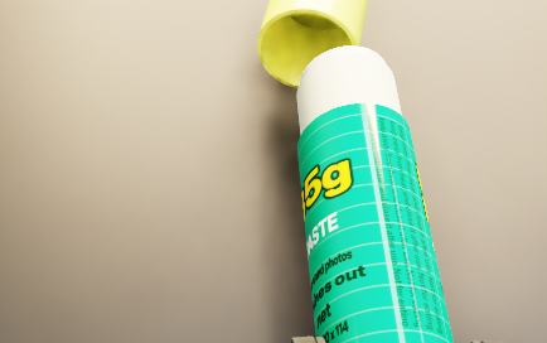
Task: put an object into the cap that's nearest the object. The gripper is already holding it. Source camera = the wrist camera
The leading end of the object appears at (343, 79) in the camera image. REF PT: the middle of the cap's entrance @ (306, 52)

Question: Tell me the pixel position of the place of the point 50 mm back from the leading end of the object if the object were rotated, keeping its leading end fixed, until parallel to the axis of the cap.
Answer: (314, 218)

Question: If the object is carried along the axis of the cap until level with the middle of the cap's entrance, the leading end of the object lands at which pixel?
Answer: (350, 45)

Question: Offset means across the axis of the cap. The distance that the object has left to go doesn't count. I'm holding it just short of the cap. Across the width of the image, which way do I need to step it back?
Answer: To the left.

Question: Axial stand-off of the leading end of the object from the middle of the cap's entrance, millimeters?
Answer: 14.4 mm

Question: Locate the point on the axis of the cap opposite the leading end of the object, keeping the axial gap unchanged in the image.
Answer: (298, 85)

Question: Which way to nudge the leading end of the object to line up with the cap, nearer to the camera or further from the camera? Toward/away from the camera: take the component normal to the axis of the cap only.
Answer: Further

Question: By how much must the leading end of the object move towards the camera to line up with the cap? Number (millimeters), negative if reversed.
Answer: -5.5

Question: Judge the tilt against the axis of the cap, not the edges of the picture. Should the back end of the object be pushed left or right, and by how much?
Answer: Left, 14°

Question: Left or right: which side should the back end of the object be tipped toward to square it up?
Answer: Left

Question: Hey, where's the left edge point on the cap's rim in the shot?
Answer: (260, 42)

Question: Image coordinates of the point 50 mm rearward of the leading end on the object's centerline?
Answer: (364, 220)

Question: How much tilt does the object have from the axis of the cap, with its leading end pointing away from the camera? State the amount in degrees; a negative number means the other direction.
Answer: 2

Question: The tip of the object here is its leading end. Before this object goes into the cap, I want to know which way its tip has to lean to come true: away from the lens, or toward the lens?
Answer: Toward the lens

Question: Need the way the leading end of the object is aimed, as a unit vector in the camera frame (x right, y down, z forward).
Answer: [-0.01, -0.84, 0.54]
